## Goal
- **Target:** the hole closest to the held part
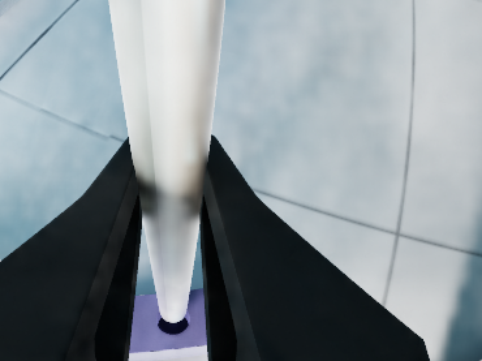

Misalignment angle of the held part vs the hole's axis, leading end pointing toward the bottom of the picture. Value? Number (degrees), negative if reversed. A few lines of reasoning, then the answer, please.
Leading end at (173, 310)
50 mm back along its center line: (172, 294)
If it were straight, that would be at (172, 287)
The difference has a component of 6.4 px toward the bottom of the picture
At about 1.86 px/mm, that's 6.4 / 1.86 = 3.4 mm
Its back end leans asin(3.4 / 50) = 4° that way, so its leading end points toward the top of the picture
=> -4

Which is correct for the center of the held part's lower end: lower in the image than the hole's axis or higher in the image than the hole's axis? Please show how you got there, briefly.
Leading end at (173, 310), hole at (172, 319)
Gap along the axis ≈ 0.8 mm
Pushed straight in, it lands at (173, 310)
Its miss has a component of 8.4 px toward the top of the picture
Scale that way ≈ 1.55 px/mm
Offset = 8.4 / 1.55 = 5.4 mm
=> Higher

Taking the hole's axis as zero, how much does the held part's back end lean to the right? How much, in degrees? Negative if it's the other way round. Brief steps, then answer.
Leading end at (173, 310)
50 mm back along its center line: (172, 294)
If it were straight, that would be at (172, 287)
The difference has a component of 0.3 px to the right
At about 2.04 px/mm, that's 0.3 / 2.04 = 0.1 mm
Its back end leans asin(0.1 / 50) = 0° that way
=> 0

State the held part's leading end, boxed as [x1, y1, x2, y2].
[159, 298, 186, 322]

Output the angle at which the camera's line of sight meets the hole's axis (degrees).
12

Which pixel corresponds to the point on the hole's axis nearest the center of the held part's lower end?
(172, 318)

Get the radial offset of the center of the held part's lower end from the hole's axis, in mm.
5.4
